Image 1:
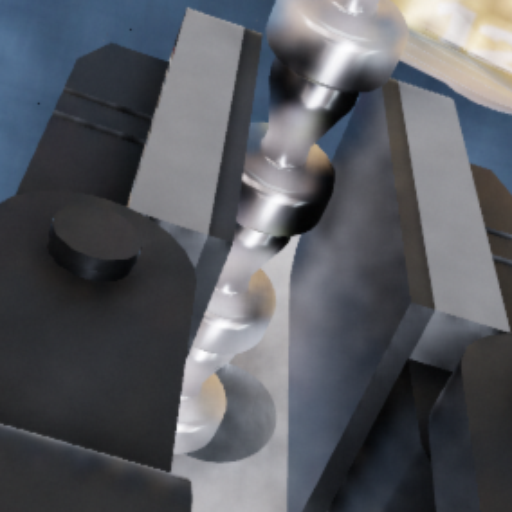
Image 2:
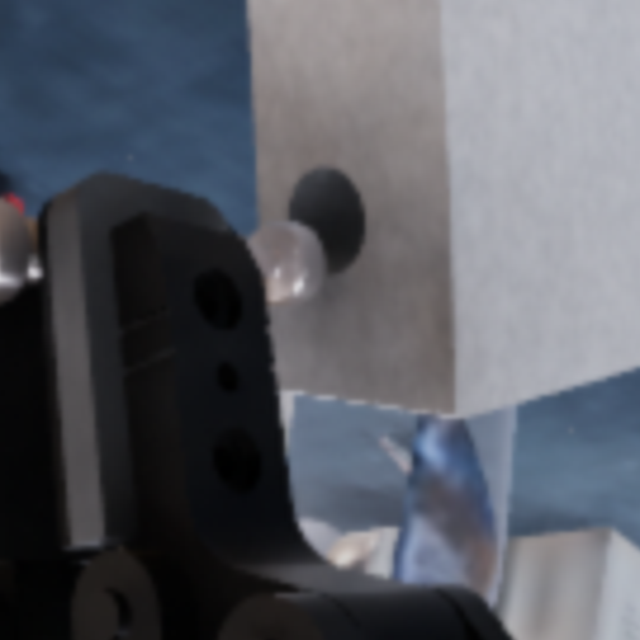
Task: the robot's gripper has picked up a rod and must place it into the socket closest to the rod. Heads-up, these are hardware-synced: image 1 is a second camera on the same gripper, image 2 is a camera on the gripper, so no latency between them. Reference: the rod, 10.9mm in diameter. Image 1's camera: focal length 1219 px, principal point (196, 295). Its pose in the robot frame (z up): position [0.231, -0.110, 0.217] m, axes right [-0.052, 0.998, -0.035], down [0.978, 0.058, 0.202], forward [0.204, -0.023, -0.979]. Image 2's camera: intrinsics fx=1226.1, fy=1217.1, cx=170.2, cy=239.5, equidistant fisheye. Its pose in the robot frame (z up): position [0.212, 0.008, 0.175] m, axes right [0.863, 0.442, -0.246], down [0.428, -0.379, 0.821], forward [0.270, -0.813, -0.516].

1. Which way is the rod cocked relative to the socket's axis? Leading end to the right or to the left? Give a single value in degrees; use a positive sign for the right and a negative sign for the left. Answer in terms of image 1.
-8
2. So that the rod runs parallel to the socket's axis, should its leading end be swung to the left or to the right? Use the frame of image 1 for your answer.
Right
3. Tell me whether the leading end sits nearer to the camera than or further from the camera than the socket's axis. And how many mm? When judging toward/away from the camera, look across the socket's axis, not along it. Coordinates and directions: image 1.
Nearer, 4.3 mm
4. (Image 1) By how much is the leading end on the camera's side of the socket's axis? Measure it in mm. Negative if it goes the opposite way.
+4.3
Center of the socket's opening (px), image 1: (213, 409)
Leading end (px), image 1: (166, 415)
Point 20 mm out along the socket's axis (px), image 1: (243, 287)
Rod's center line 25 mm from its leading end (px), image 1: (240, 249)
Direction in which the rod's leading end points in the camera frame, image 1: [-0.29, 0.69, 0.66]
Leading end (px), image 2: (295, 264)
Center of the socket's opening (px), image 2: (325, 221)
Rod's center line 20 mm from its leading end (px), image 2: (187, 259)
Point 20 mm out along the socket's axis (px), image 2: (206, 231)
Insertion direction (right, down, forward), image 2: [0.79, -0.07, 0.61]
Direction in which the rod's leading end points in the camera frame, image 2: [0.72, 0.04, 0.70]
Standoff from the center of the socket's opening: 2.6 mm
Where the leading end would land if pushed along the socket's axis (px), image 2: (309, 262)
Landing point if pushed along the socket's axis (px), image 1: (163, 430)
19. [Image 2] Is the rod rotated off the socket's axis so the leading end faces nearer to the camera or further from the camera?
Further
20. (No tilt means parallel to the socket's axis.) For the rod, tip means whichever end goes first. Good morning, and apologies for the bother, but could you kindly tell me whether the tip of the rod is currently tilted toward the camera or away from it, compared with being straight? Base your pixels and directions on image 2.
Away
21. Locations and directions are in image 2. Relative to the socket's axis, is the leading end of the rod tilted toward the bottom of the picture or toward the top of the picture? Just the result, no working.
Down
